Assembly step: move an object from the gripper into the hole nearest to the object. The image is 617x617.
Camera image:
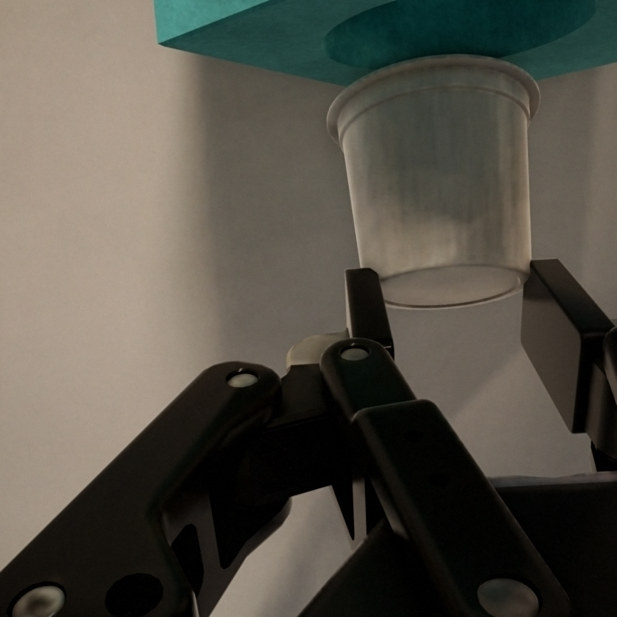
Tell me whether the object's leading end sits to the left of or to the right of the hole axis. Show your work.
Leading end at (431, 114), hole at (454, 33)
Gap along the axis ≈ 10.6 mm
Pushed straight in, it lands at (427, 70)
Its miss has a component of 28.7 px to the left
Scale that way ≈ 4.62 px/mm
Offset = 28.7 / 4.62 = 6.2 mm
Final answer: Left
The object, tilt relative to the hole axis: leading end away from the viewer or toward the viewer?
Away
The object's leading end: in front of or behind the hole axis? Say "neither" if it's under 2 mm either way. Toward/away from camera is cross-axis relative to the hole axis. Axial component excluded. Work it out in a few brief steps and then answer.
Leading end at (431, 114), hole at (454, 33)
Gap along the axis ≈ 10.6 mm
Pushed straight in, it lands at (427, 70)
Its miss has a component of 32.4 px away from the viewer
Scale that way ≈ 1.18 px/mm
Offset = 32.4 / 1.18 = 27.5 mm
Final answer: Behind
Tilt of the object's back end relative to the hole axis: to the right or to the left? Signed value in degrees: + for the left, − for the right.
-1
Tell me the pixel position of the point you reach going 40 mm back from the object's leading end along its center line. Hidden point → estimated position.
(445, 273)
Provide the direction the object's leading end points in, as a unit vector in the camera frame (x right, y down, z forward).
[-0.04, -0.97, 0.25]
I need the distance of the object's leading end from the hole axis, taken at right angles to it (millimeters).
28.3 mm
